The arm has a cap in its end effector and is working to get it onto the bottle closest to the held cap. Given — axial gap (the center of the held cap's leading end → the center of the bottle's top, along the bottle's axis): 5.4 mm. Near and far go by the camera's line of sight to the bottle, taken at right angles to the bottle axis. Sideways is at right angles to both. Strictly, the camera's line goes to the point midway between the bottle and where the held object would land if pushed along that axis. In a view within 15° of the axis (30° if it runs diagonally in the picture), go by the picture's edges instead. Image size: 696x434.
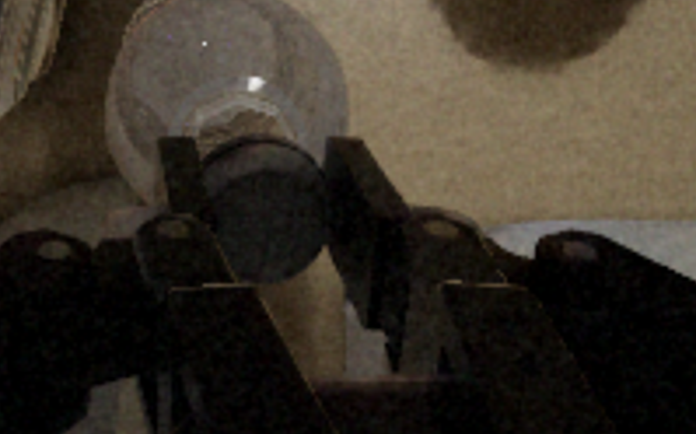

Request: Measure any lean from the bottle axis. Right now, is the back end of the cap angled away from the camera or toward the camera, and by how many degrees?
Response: Away from the camera, 11 degrees

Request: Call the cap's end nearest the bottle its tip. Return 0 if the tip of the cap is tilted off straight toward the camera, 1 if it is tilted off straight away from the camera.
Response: 0

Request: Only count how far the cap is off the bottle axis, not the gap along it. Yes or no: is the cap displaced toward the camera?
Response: No

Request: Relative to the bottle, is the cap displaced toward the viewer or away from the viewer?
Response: Away from the viewer
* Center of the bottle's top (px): [240, 155]
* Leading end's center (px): [256, 201]
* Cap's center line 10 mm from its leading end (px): [265, 224]
